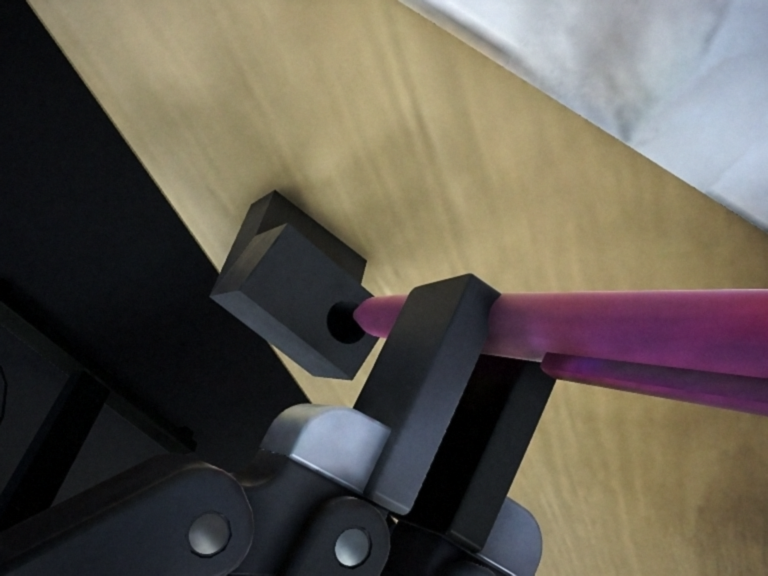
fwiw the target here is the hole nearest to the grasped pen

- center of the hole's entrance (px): [347, 322]
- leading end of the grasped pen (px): [358, 315]
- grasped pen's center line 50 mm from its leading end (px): [446, 321]
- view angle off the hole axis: 25°
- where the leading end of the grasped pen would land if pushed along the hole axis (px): [341, 316]
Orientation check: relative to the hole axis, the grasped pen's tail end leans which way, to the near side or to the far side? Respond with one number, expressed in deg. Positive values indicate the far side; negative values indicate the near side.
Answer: -7
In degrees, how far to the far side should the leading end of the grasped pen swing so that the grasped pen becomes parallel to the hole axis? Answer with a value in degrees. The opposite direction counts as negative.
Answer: -7
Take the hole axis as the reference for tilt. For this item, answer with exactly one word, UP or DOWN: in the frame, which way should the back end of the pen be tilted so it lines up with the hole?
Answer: UP
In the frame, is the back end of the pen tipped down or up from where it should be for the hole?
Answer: down
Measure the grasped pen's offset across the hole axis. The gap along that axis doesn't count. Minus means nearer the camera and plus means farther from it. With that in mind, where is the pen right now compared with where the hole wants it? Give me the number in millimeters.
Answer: -1.7 mm
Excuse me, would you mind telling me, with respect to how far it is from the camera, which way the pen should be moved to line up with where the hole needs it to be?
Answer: Farther from the camera
